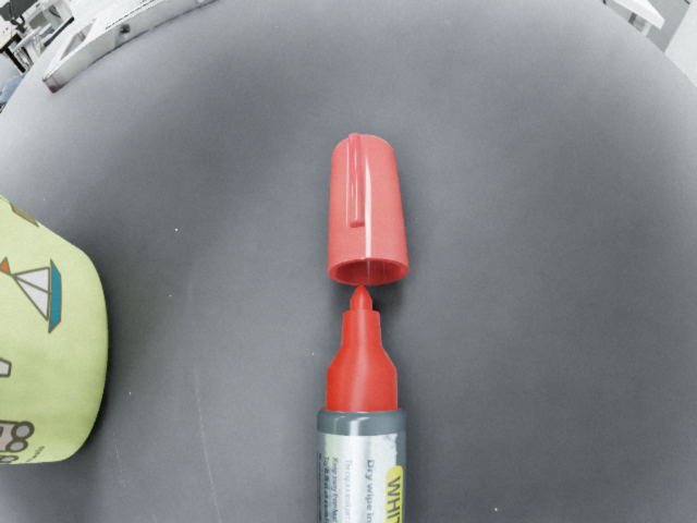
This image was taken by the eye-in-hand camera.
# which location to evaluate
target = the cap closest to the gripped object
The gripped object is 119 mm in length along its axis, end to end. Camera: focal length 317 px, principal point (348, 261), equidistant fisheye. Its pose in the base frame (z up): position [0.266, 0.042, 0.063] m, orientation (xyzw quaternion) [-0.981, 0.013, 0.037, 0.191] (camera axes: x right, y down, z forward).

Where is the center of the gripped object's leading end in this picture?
(360, 285)
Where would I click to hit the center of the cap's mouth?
(368, 273)
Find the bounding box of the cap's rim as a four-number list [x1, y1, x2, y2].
[334, 261, 402, 284]
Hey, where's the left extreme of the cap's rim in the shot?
(334, 274)
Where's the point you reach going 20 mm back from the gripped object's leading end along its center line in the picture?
(361, 378)
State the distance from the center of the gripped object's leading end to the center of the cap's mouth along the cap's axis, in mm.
2.7
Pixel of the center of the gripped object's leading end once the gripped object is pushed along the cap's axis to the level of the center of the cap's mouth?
(360, 273)
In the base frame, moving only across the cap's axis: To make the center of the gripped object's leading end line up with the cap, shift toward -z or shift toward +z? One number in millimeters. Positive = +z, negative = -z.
-0.3
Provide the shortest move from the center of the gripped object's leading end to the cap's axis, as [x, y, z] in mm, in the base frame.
[1.7, 0.0, -0.3]
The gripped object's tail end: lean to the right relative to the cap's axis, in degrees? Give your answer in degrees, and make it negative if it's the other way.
-0.8
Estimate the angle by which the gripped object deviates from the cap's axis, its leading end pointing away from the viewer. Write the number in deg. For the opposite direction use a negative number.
+0.1
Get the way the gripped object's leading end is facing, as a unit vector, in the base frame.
[0.01, 1.00, 0.00]
